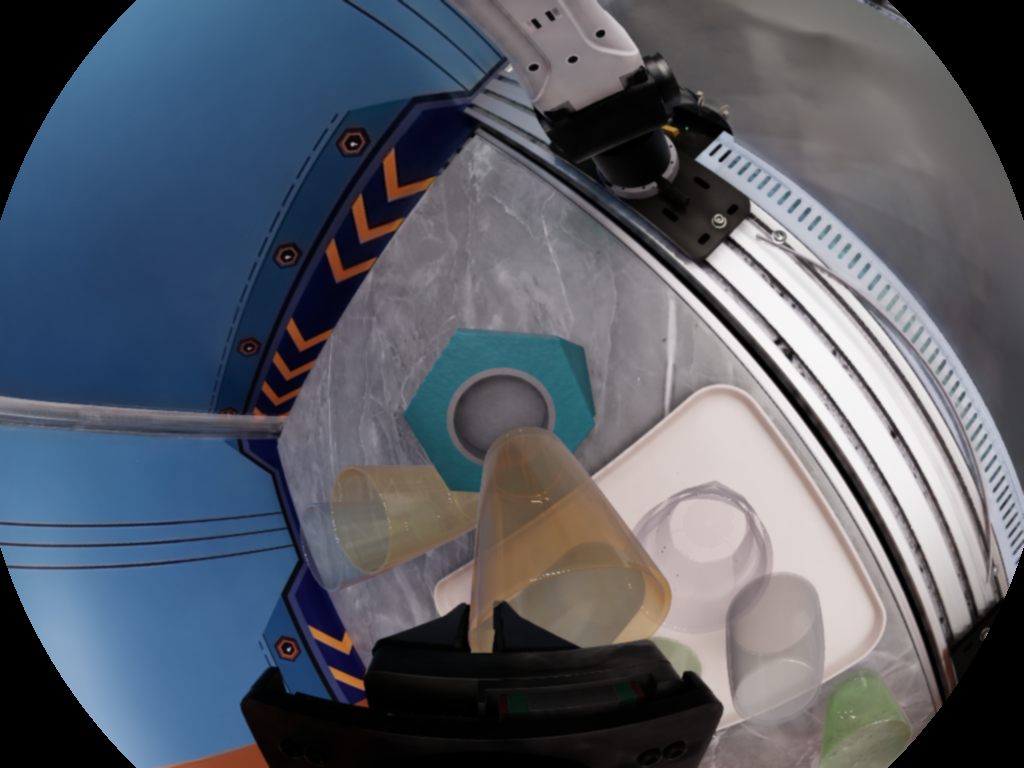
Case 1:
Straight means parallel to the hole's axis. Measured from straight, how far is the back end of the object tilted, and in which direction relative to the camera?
2°, away from the camera
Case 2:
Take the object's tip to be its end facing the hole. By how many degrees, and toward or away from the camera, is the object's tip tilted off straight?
2 degrees, toward the camera.
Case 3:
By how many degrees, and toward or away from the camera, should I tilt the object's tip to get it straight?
2 degrees, away from the camera.
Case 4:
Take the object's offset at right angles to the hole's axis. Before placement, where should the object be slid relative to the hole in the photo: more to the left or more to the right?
It should be slid more to the left.
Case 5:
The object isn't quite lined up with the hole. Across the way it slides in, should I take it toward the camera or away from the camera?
toward
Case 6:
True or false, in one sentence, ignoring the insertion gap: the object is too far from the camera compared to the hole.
True, it is too far from the camera.
